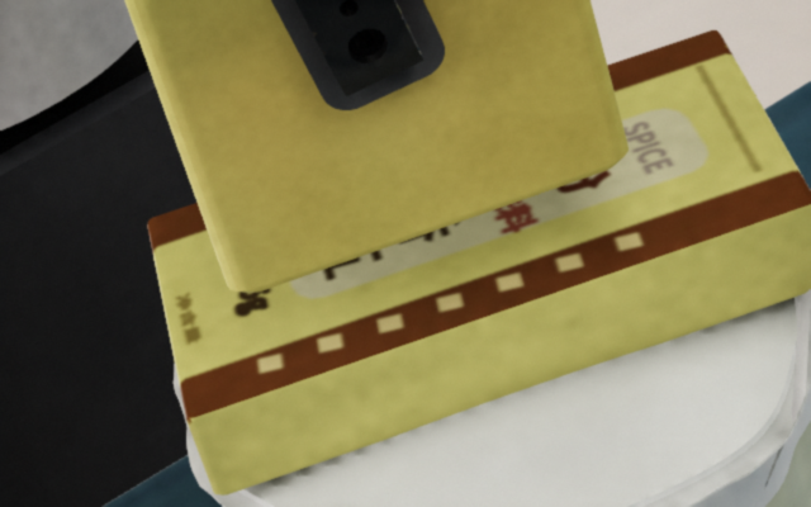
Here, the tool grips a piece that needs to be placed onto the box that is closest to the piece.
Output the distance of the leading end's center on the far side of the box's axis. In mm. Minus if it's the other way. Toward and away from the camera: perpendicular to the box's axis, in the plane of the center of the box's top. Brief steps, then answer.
Leading end at (392, 126), box at (465, 212)
Gap along the axis ≈ 19.3 mm
Pushed straight on, it lands at (417, 204)
Its miss has a component of 21.9 px further from the camera
Scale that way ≈ 3.23 px/mm
Offset = 21.9 / 3.23 = 6.8 mm
Final answer: +6.8
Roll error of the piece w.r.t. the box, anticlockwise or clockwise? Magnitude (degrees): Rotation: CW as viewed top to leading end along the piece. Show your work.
Across its leading end, its midline runs from (209, 190) to (575, 62)
Matched to the box, that would run from (209, 189) to (576, 63)
So it's rolled about 1° anticlockwise
Final answer: anticlockwise, 1°
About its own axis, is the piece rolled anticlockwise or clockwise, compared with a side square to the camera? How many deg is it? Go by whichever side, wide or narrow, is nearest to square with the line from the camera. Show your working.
Across its leading end, its midline runs from (209, 190) to (575, 62)
Square to the camera, that would run from (209, 186) to (576, 65)
So it's rolled about 2° anticlockwise
Final answer: anticlockwise, 2°
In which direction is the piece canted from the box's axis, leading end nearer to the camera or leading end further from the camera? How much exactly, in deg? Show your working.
Leading end at (392, 126)
10 mm back along its center line: (379, 84)
If it were straight, that would be at (379, 84)
The difference has a component of 0.2 px nearer to the camera
At about 3.11 px/mm, that's 0.2 / 3.11 = 0.1 mm
Its top leans asin(0.1 / 10) = 1° that way, so its leading end points further from the camera
Final answer: further, 1°
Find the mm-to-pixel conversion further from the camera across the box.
3.3
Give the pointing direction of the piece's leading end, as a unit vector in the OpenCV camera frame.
[0.25, 0.74, 0.63]
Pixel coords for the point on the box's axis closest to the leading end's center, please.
(441, 133)
